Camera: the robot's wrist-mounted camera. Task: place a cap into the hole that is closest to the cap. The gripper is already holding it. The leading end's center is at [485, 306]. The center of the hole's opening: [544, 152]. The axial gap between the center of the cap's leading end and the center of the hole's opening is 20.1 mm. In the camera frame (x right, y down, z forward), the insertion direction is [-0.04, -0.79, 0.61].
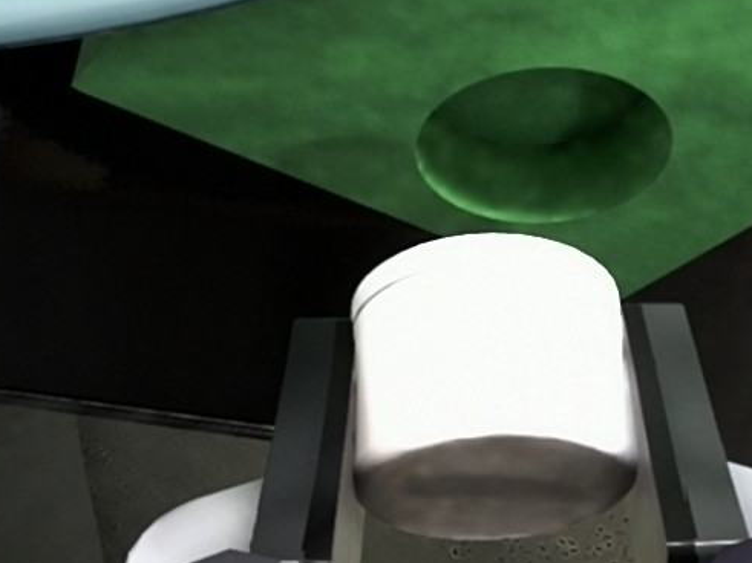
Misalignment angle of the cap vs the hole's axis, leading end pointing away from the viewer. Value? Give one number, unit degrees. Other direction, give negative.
+1
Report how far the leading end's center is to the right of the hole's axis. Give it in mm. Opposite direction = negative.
-8
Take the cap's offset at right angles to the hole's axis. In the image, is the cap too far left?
Yes
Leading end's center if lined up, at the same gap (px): [556, 290]
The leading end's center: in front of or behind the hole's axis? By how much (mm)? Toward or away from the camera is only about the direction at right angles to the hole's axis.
3 mm behind
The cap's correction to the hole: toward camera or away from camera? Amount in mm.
Toward camera, 3 mm.
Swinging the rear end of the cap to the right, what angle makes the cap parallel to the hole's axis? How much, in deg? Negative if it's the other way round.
-1
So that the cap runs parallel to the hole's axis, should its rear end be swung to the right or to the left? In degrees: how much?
1° left
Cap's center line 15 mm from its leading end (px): [492, 426]
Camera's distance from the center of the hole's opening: 14.1 cm
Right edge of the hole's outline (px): [674, 143]
